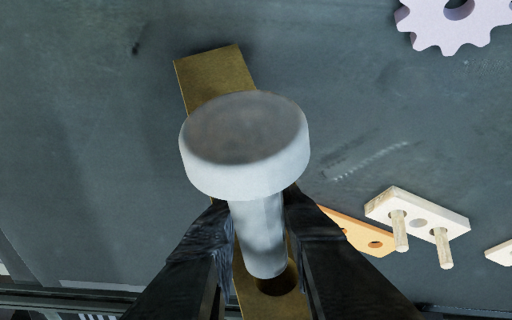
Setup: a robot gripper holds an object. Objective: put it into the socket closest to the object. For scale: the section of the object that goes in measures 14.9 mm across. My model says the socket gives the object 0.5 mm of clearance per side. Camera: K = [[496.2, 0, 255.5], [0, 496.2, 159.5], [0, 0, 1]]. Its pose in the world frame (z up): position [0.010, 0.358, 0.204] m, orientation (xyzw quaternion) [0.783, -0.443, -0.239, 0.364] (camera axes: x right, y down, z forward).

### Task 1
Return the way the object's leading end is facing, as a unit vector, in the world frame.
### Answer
[-0.79, -0.60, 0.15]

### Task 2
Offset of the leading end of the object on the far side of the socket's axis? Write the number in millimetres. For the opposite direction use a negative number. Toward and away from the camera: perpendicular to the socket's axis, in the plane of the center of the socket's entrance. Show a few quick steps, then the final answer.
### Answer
Leading end at (266, 261), socket at (276, 274)
Gap along the axis ≈ 15.4 mm
Pushed straight in, it lands at (270, 281)
Its miss has a component of 6.2 px to the near side
Scale that way ≈ 2.69 px/mm
Offset = 6.2 / 2.69 = 2.3 mm
So: -2.3

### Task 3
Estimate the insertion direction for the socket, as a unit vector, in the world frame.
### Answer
[-0.81, -0.59, 0.00]

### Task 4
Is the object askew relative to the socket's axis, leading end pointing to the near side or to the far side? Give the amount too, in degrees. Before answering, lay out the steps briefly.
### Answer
Leading end at (266, 261)
50 mm back along its center line: (244, 142)
If it were straight, that would be at (247, 164)
The difference has a component of 23.7 px to the far side
At about 3.11 px/mm, that's 23.7 / 3.11 = 7.6 mm
Its back end leans asin(7.6 / 50) = 9° that way, so its leading end points to the near side
So: 9° to the near side

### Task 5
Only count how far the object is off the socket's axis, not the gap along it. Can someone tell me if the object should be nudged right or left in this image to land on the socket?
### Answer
It should be nudged right.

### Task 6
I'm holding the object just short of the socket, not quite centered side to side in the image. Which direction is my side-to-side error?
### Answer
Leftward.
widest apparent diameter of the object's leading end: 44 px
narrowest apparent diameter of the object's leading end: 36 px
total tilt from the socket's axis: 9°
